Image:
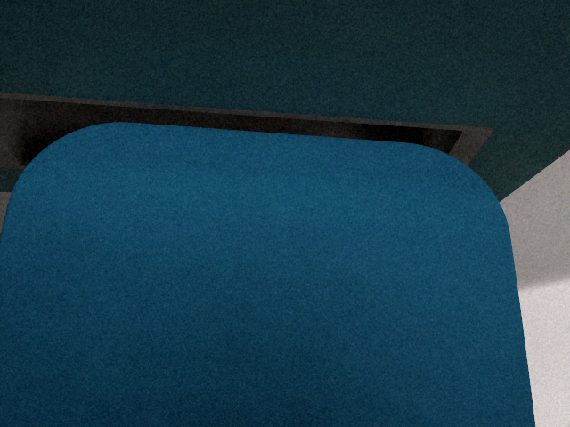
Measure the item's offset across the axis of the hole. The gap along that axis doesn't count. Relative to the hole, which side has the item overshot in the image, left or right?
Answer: Right
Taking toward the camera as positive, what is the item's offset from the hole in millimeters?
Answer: 2 mm
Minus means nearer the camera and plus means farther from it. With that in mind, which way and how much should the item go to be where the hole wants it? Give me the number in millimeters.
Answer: +2 mm
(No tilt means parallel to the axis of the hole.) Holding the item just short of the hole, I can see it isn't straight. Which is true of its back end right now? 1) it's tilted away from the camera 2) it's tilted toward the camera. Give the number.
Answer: 2
